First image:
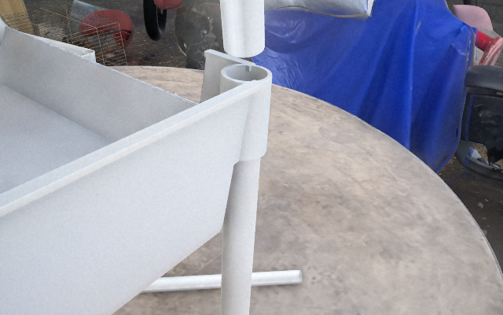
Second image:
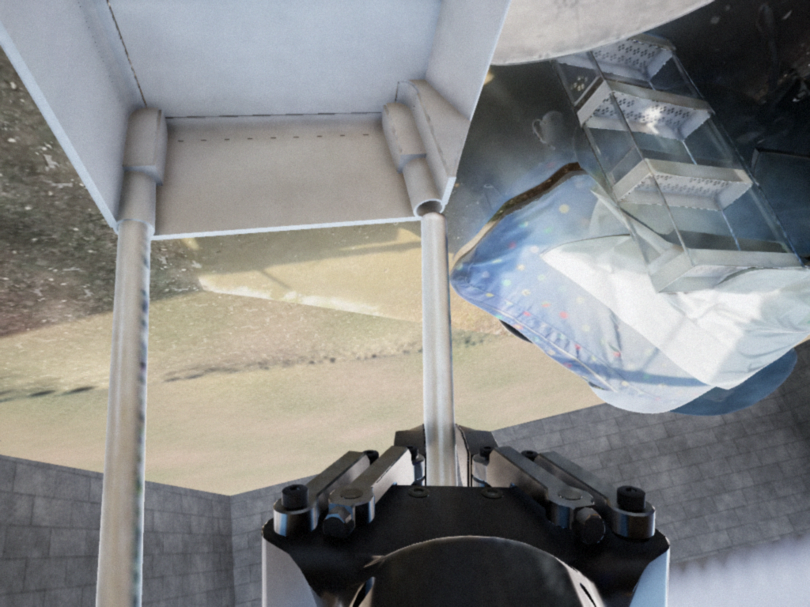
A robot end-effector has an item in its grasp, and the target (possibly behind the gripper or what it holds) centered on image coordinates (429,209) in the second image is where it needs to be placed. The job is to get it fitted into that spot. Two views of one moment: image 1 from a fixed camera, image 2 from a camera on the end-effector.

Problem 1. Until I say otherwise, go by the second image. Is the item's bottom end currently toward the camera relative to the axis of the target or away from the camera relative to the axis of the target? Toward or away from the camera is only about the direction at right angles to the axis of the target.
Toward
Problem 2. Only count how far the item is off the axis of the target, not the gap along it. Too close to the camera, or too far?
Too close.
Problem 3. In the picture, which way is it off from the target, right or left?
right
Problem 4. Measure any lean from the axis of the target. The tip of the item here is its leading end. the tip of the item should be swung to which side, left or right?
left
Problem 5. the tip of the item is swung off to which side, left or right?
right
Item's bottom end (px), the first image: [244, 47]
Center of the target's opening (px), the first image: [246, 72]
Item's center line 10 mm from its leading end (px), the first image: [242, 20]
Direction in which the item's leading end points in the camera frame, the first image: [0.03, 0.74, 0.67]
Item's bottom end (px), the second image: [434, 219]
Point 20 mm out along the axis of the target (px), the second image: [437, 238]
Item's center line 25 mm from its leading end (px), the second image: [435, 258]
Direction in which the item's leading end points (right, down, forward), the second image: [0.00, -0.90, 0.43]
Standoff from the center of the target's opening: 8.6 mm
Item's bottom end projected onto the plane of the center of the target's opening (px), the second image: [430, 207]
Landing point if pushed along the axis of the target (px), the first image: [243, 71]
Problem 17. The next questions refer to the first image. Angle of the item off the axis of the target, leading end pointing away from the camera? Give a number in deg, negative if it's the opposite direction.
10.7
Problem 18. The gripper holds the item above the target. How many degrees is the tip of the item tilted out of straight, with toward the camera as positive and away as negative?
-10.7°
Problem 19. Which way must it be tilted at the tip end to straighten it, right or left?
left
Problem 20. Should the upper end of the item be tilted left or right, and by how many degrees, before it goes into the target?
Right, 4.9 degrees
